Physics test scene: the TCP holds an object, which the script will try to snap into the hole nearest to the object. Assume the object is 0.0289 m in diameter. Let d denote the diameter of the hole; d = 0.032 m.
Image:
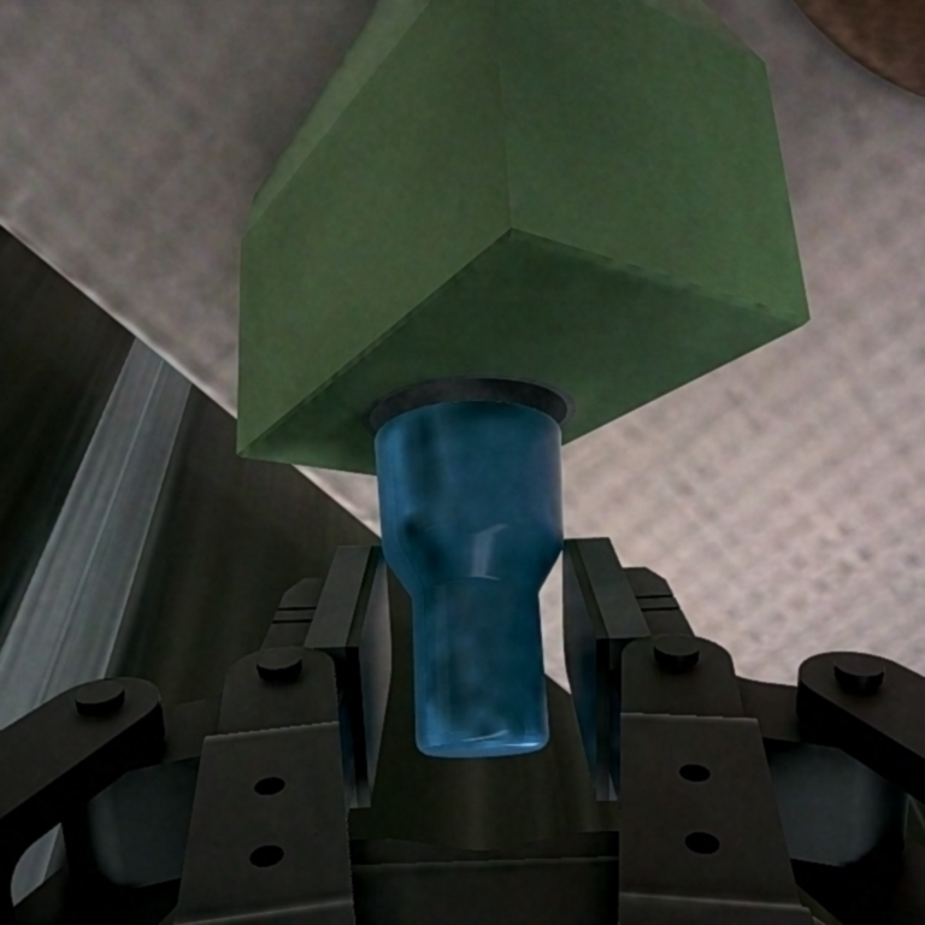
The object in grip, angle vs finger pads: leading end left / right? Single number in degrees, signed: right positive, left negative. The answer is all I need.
-1
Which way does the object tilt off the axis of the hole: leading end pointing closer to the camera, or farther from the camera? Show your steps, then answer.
If it were straight, the object would be seen about 70° from end-on
It's seen about 68° from end-on
Its tail end leans 70 - 68 = 2° closer to the camera, so its leading end points farther from the camera
Answer: Farther
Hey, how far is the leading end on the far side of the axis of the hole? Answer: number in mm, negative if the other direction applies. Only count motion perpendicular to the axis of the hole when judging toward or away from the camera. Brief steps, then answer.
Leading end at (467, 438), hole at (468, 417)
Gap along the axis ≈ 5.6 mm
Pushed straight in, it lands at (465, 404)
Its miss has a component of 13.0 px closer to the camera
Scale that way ≈ 2.28 px/mm
Offset = 13.0 / 2.28 = 5.7 mm
Answer: -5.7
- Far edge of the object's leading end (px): (469, 470)
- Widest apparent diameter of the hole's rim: 197 px
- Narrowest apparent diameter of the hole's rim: 71 px
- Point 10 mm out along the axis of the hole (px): (472, 475)
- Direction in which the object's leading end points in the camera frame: [-0.04, -0.93, 0.36]
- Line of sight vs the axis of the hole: 69°
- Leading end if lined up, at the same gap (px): (470, 450)
